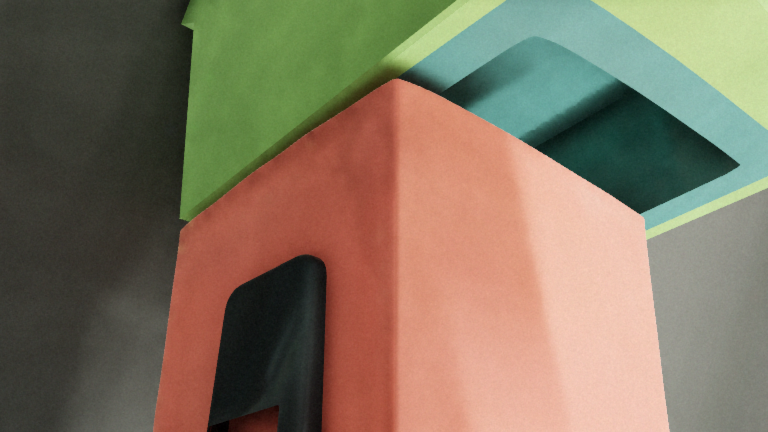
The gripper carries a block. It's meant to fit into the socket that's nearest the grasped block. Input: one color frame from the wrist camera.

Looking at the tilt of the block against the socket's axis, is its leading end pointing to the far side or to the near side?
Far side
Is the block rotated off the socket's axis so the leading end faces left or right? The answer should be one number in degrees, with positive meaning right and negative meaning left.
+4
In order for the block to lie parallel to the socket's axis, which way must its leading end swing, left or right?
Left
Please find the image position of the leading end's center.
[404, 222]
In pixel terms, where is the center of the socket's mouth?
[506, 188]
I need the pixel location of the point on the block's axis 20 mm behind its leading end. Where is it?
[405, 320]
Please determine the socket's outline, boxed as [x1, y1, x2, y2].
[271, 17, 743, 286]
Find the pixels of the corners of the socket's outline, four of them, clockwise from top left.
[271, 210], [548, 17], [743, 166], [482, 286]
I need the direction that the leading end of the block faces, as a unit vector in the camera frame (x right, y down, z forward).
[0.01, -0.86, 0.51]
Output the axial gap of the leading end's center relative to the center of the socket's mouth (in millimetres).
5.6 mm
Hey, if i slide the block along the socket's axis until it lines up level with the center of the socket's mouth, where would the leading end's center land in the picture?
[402, 197]
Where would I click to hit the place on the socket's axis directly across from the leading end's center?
[510, 213]
